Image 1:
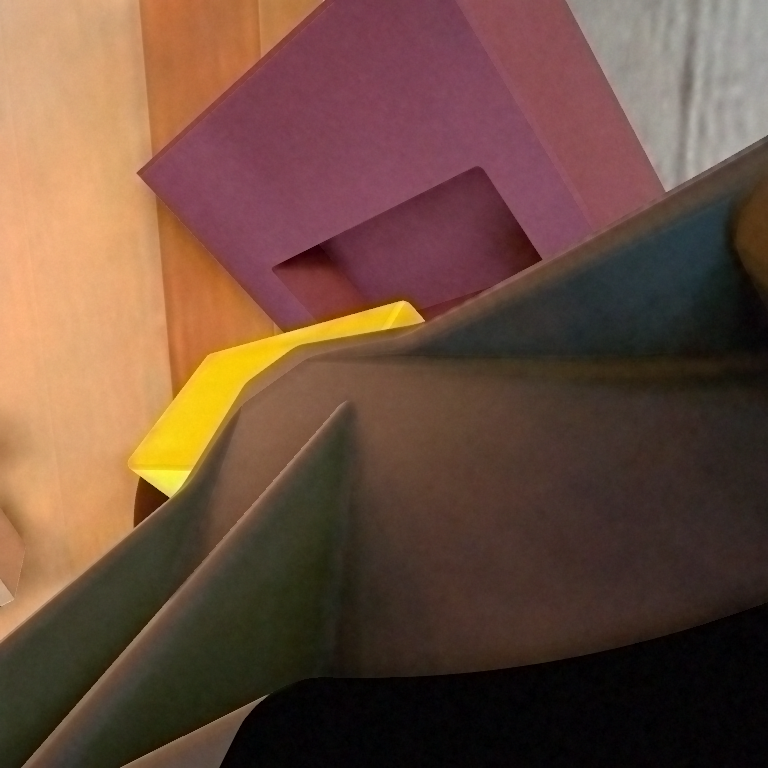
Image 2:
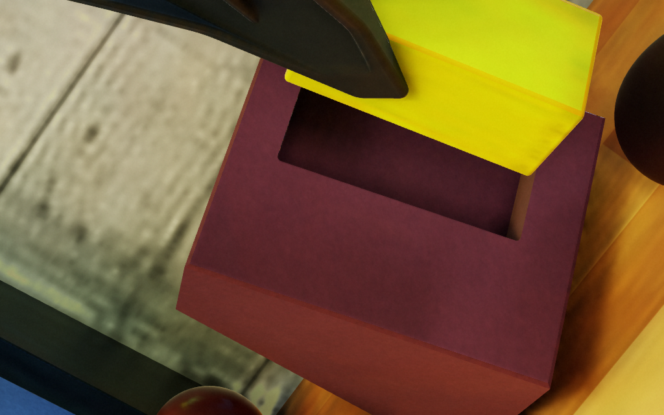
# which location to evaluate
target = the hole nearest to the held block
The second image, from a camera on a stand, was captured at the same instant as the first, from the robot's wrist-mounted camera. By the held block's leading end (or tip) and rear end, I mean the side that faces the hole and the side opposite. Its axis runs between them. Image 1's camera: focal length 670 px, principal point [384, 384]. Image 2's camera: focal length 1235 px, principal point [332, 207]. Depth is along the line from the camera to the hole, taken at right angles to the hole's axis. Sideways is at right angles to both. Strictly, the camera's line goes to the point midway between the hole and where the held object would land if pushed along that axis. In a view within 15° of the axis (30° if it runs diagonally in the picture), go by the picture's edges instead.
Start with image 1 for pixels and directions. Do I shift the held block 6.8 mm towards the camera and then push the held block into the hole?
Not yet. That move goes the wrong way. Swing the held block's rear end 6 deg towards the camera, pivoting on its leading end. Move the held block 6.8 mm away from the camera. Then slide it straight in.
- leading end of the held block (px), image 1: [343, 383]
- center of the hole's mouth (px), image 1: [404, 285]
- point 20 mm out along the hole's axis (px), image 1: [363, 349]
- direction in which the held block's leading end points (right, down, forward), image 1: [0.44, -0.77, 0.47]
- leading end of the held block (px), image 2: [421, 81]
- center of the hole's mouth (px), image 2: [414, 145]
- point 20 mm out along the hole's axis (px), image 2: [434, 107]
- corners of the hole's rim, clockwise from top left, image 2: [312, 52], [544, 132], [519, 242], [276, 159]
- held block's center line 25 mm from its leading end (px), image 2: [461, 19]
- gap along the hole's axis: 33.3 mm
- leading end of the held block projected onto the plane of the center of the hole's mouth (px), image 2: [388, 146]
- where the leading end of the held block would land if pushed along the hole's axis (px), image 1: [418, 267]
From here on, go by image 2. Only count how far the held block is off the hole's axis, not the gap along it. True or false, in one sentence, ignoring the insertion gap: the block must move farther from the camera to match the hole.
True, it must move farther from the camera.
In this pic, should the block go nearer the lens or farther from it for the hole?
Farther
